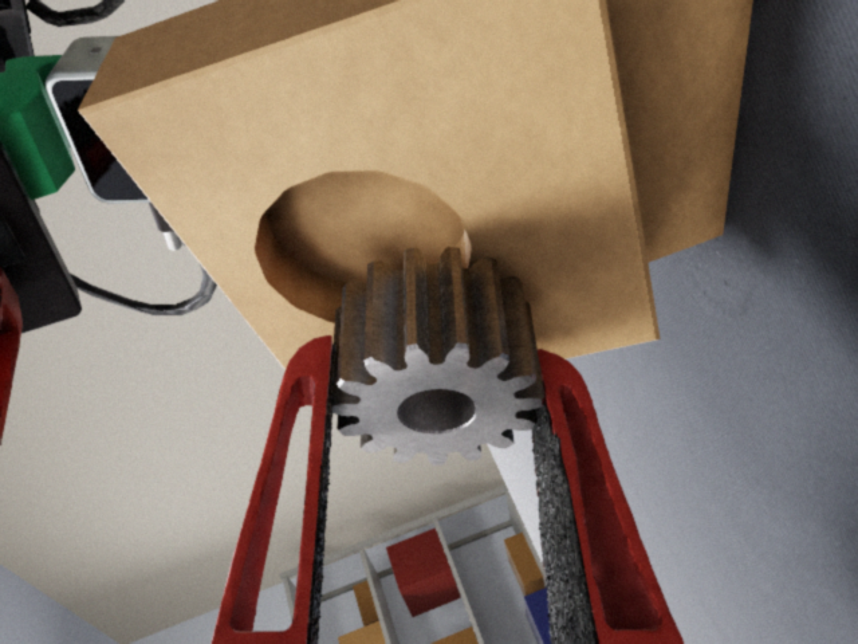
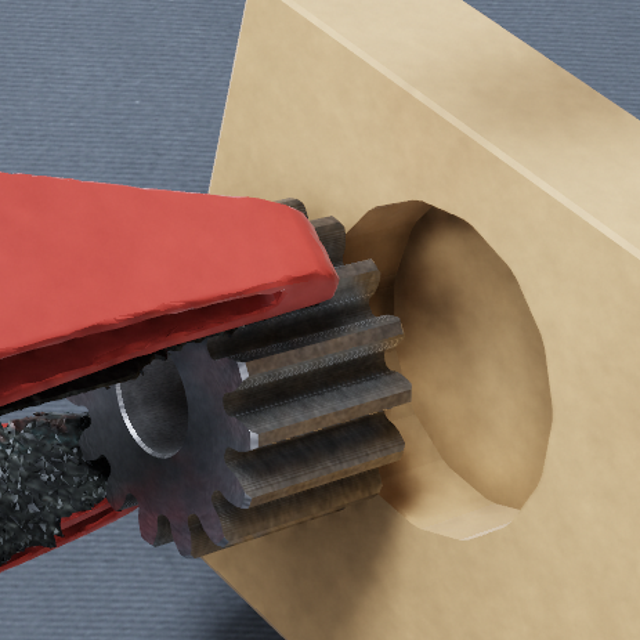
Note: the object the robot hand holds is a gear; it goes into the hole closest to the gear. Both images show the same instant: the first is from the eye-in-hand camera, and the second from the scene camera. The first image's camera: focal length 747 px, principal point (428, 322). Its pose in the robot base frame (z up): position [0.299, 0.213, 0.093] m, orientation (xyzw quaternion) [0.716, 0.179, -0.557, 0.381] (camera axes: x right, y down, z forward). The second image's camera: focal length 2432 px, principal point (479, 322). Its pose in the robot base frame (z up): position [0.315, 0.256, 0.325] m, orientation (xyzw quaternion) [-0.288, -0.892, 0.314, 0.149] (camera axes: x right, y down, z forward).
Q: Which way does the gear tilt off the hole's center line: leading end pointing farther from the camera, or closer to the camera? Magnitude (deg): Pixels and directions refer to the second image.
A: 1° closer

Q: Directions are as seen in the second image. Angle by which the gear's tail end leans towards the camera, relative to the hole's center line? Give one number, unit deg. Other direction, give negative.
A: -1

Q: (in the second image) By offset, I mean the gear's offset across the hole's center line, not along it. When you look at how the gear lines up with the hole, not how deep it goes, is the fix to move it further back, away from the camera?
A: No

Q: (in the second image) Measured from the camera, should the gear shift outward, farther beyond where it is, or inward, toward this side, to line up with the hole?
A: Inward
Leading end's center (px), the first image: (432, 314)
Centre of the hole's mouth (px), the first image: (363, 256)
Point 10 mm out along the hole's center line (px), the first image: (361, 292)
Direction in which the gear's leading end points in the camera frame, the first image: [-0.03, -0.76, 0.65]
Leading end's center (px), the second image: (310, 354)
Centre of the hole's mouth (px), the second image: (429, 371)
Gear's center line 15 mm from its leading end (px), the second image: (218, 378)
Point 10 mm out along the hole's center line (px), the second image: (369, 388)
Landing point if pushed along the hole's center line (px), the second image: (324, 350)
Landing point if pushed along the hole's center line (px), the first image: (432, 306)
